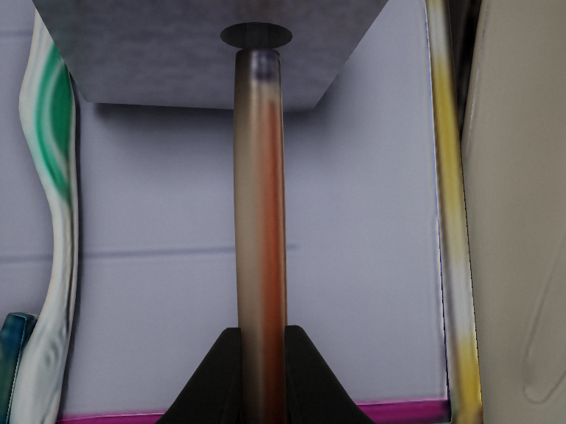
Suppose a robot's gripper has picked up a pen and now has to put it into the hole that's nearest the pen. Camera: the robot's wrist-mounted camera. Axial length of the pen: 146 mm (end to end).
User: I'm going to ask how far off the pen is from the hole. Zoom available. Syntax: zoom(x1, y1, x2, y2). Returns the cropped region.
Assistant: zoom(170, 0, 390, 220)
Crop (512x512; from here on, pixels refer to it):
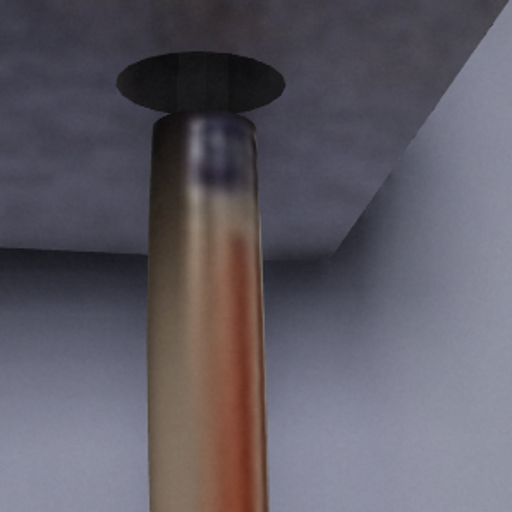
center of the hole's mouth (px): [200, 85]
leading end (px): [204, 128]
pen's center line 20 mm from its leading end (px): [208, 344]
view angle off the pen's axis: 67 degrees
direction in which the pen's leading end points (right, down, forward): [-0.02, -0.99, 0.15]
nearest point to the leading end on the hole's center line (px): [200, 119]
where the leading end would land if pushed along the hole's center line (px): [204, 94]
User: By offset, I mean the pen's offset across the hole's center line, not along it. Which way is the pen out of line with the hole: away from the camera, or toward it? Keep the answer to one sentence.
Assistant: It is out of line away from the camera.
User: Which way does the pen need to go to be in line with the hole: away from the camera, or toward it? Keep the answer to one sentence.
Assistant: It needs to go toward the camera.
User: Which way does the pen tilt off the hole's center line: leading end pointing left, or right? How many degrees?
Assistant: 1 degree left
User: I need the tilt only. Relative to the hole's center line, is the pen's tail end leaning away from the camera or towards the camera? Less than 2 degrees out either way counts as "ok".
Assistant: ok
